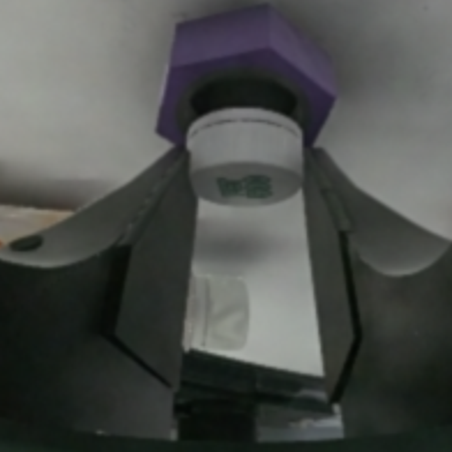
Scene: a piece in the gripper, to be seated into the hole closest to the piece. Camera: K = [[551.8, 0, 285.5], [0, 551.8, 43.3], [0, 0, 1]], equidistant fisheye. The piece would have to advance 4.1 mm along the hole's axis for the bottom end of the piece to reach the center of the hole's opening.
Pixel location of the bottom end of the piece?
[244, 137]
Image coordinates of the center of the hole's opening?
[243, 117]
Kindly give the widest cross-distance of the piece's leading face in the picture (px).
113 px
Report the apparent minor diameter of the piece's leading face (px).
54 px
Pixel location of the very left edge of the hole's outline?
[185, 117]
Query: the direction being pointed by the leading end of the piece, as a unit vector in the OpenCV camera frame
[-0.03, -0.79, 0.62]
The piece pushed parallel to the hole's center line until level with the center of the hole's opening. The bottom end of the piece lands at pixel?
[244, 126]
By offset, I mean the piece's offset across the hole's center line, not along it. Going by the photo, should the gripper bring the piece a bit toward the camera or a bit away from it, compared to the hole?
A bit toward the camera, 3.3 mm.
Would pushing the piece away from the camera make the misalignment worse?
Yes
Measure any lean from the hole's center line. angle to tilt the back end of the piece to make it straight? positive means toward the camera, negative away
+12.9°
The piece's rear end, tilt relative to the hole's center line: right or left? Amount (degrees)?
left, 0.3 degrees
